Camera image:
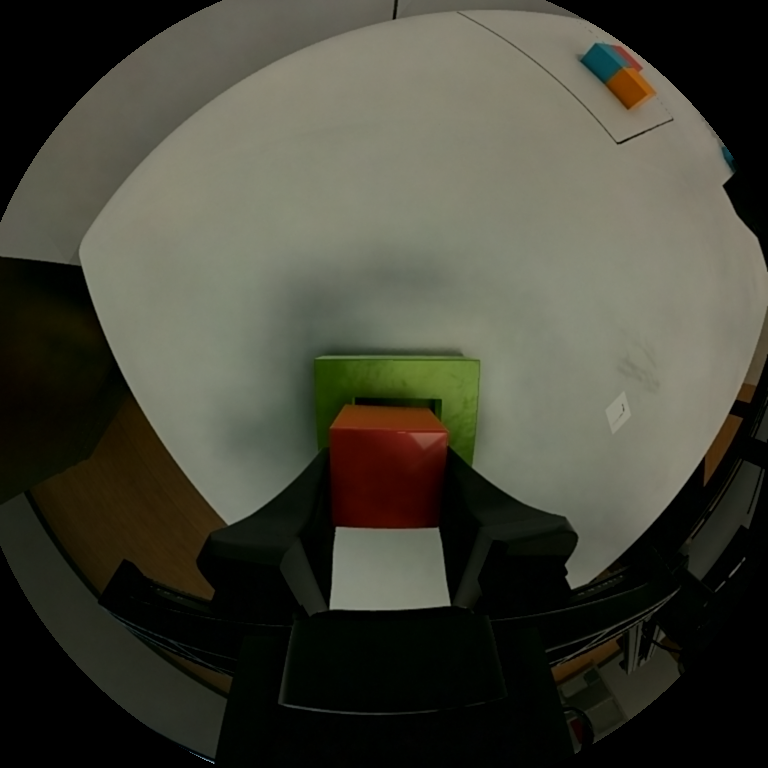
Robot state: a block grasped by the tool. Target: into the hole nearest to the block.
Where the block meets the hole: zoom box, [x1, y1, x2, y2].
[260, 350, 480, 570]
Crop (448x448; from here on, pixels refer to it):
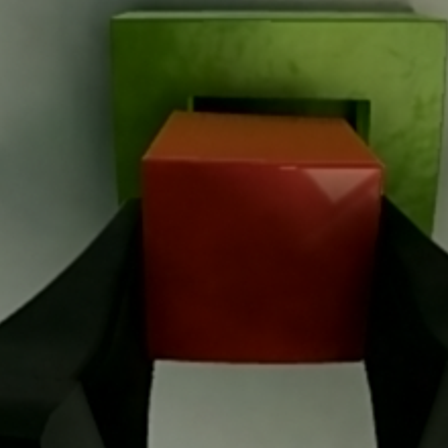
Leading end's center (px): (256, 197)
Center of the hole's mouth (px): (278, 184)
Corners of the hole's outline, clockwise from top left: (186, 96), (371, 96), (361, 261), (191, 264)
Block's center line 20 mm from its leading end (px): (258, 228)
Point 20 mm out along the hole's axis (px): (284, 216)
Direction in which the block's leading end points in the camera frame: [-0.01, -0.11, 0.99]
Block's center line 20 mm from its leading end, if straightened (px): (259, 232)
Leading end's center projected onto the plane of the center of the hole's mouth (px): (255, 184)
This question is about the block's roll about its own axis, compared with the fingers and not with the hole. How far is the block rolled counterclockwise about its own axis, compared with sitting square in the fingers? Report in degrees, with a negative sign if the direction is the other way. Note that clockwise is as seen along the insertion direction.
-3
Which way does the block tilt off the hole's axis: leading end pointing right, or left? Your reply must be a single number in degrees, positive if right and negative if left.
0
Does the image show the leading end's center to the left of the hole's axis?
Yes
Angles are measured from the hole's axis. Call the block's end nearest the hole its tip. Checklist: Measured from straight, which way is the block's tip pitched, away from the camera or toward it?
The tip is pitched 3° away from the camera.
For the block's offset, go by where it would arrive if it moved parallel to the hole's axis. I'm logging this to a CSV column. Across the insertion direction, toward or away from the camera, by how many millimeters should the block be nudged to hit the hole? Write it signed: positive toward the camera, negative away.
-1
